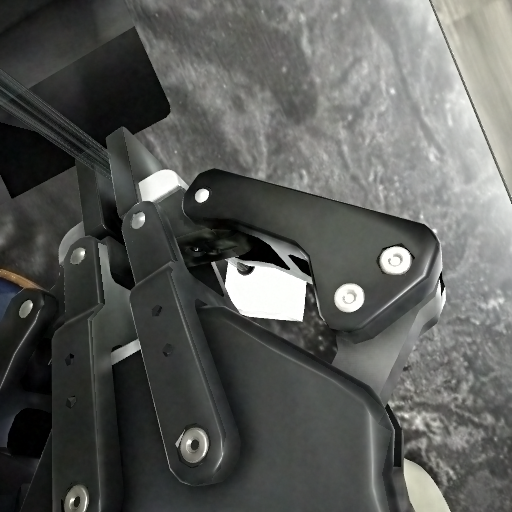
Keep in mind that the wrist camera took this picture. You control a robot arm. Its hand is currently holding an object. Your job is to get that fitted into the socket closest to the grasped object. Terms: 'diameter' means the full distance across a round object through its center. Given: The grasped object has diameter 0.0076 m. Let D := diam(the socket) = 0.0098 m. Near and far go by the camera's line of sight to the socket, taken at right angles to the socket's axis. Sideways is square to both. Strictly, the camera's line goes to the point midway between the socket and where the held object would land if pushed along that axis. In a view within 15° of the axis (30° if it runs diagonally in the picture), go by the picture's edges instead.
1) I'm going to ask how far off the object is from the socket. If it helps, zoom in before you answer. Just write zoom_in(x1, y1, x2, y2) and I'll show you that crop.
zoom_in(200, 230, 300, 330)
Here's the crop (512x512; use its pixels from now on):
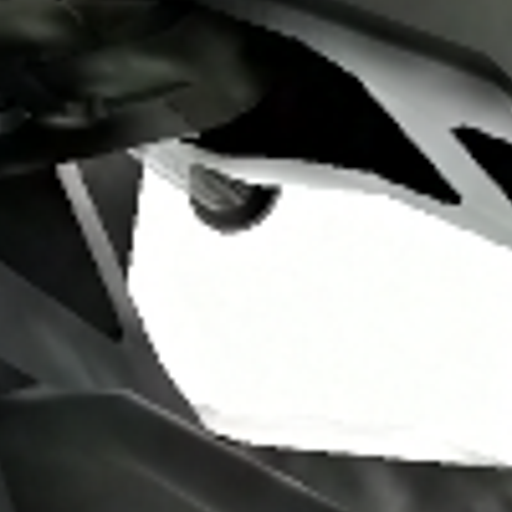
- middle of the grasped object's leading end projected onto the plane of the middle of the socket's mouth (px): [251, 192]
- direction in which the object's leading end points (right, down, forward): [0.37, 0.30, 0.88]
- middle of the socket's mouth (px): [235, 182]
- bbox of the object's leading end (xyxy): [194, 144, 258, 212]
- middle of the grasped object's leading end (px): [226, 178]
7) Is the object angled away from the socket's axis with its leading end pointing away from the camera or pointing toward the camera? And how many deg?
Can't tell exactly from this view: somewhere between 33.0° toward and 7.0° away. I'd look again from closer, or from another side.
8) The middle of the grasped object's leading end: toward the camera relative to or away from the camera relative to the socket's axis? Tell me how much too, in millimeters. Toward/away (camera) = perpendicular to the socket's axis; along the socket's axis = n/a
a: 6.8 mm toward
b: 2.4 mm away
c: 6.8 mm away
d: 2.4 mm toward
d
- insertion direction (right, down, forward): [0.36, 0.24, 0.90]
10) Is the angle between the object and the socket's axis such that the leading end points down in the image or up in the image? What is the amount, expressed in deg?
Unclear from this view: probably between 19.0° up and 21.0° down. I'd look again from closer, or from another side.
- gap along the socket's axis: 7.3 mm
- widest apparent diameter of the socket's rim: 89 px
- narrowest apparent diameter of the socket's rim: 80 px
